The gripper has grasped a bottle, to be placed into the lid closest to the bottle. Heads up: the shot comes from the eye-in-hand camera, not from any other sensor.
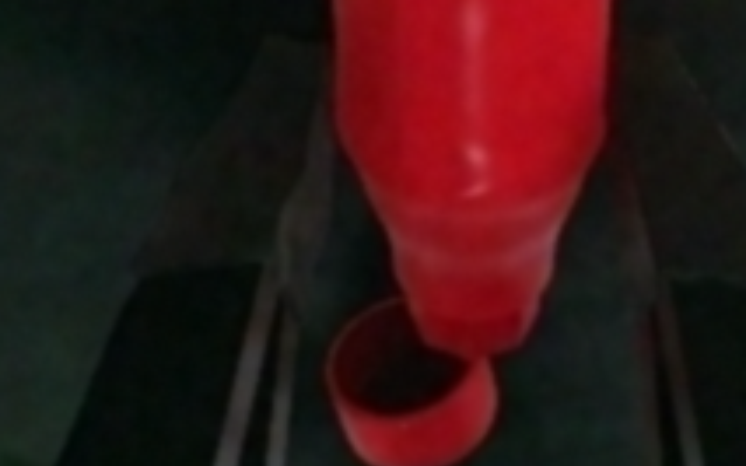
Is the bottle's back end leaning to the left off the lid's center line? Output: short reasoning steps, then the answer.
Leading end at [473, 309]
30 mm back along its center line: [473, 128]
If it were straight, that would be at [426, 133]
The difference has a component of 45.7 px to the right
At about 9.19 px/mm, that's 45.7 / 9.19 = 5.0 mm
Its back end leans asin(5.0 / 30) = 10° that way, so its leading end points to the left
Final answer: no
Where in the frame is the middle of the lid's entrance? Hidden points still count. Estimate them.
[403, 355]
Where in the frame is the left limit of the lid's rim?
[337, 377]
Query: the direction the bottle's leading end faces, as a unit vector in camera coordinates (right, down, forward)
[-0.03, 0.76, 0.65]
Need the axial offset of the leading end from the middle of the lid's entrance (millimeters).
7.2 mm
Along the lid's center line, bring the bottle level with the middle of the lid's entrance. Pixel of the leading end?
[483, 345]
